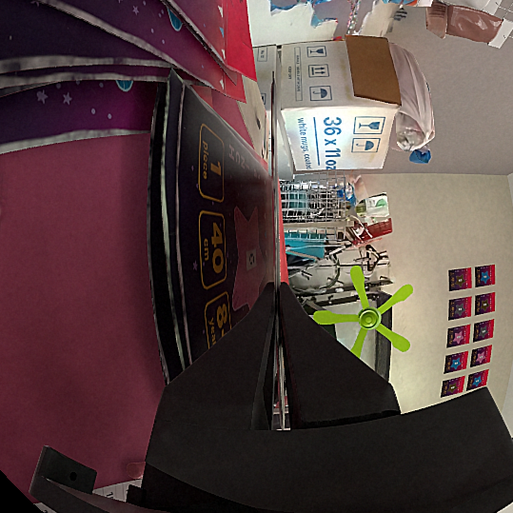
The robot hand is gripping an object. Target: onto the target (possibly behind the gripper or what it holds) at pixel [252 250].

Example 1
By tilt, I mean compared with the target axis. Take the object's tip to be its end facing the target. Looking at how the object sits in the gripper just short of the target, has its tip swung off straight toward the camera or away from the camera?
Its tip has swung 8° toward the camera.

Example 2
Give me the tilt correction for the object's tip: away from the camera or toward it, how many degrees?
Away from the camera, 8°

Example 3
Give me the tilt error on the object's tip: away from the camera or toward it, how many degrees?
Toward the camera, 8°
